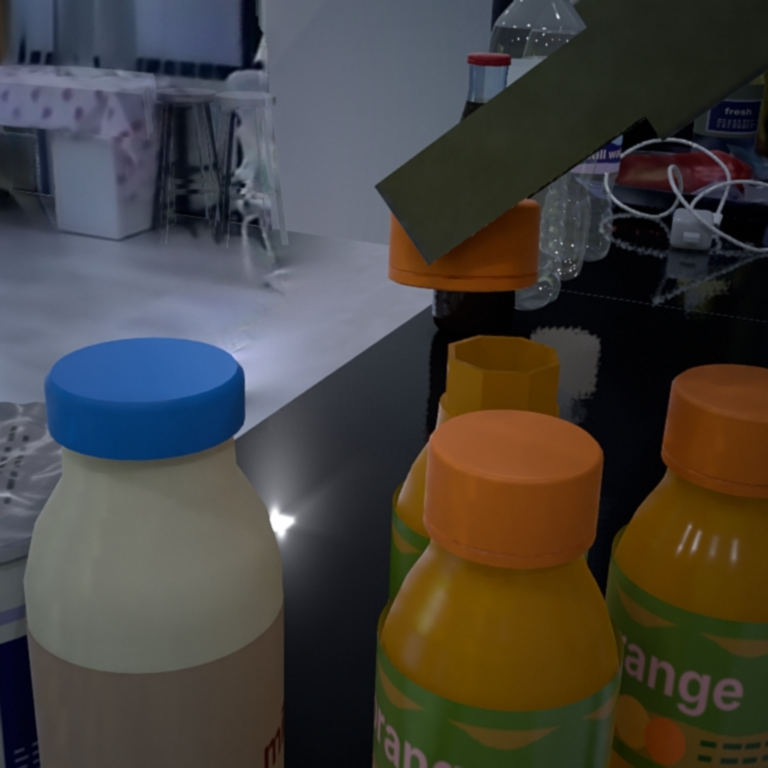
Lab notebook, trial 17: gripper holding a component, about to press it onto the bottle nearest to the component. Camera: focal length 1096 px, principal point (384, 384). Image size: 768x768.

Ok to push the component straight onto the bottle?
No. Swing the component's back end 8° toward the camera, pivoting on its bottom. Shift the component 10.2 mm right and 9.1 mm away from the camera. Then slide it straight on.
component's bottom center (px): (462, 281)
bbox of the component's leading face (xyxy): [388, 271, 536, 292]
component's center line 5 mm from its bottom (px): (463, 258)
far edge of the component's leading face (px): (464, 272)
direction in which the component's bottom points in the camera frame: [-0.03, 0.97, 0.23]
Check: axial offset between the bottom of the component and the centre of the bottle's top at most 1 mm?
no
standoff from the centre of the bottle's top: 19.3 mm
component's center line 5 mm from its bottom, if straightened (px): (463, 259)
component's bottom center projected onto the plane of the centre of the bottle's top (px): (457, 364)
